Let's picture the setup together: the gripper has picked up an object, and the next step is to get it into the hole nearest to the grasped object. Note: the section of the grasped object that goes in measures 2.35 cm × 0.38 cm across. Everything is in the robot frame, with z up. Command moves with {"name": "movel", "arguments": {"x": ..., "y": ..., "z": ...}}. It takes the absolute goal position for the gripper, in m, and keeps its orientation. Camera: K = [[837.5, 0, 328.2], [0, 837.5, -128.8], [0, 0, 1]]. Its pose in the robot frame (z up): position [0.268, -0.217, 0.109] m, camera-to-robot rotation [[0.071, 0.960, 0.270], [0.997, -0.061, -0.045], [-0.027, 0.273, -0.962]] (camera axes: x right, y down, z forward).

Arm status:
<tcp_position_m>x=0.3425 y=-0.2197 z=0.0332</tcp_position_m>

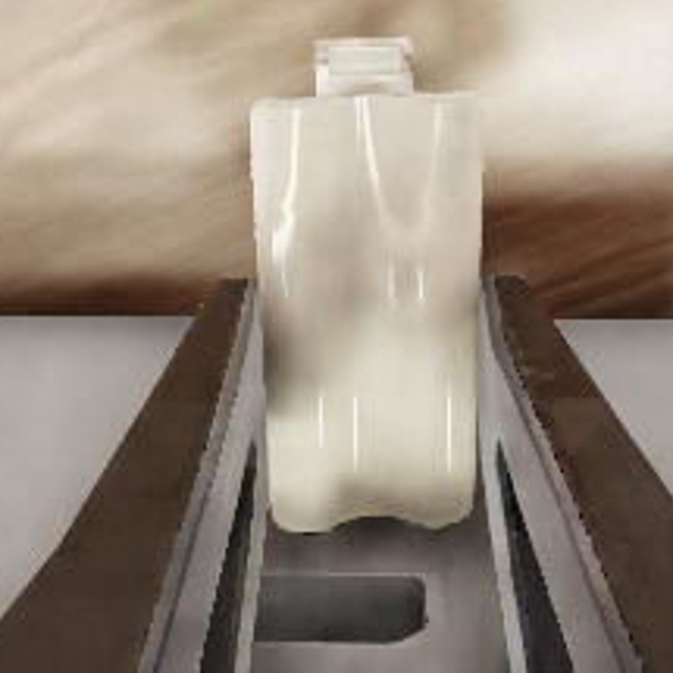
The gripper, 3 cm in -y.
{"name": "movel", "arguments": {"x": 0.3425, "y": -0.2497, "z": 0.0332}}
